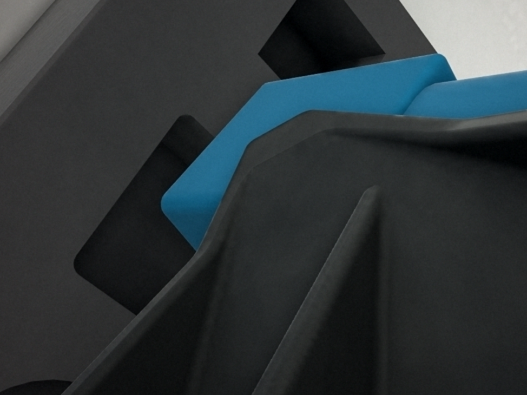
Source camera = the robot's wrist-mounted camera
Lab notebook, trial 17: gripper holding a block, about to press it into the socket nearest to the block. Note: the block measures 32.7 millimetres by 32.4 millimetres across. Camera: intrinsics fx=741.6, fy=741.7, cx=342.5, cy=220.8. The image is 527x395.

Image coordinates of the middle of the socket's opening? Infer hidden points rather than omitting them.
[199, 242]

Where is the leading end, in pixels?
[268, 206]

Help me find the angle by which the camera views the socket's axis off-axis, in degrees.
30°

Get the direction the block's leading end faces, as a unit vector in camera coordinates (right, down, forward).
[-0.72, 0.00, 0.70]

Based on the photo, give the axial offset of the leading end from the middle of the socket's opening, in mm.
23.6 mm

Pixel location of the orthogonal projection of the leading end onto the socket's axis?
[266, 251]

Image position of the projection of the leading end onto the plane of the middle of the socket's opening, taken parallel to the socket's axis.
[201, 203]

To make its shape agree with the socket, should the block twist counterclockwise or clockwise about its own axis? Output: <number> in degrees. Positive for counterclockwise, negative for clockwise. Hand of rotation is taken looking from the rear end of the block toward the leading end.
9

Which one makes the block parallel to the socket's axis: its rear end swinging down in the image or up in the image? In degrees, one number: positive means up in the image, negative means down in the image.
-3

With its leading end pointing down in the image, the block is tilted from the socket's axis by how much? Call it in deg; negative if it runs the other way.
3

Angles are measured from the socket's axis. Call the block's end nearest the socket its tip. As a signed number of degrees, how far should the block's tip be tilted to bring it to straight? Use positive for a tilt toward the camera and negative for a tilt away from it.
-5°
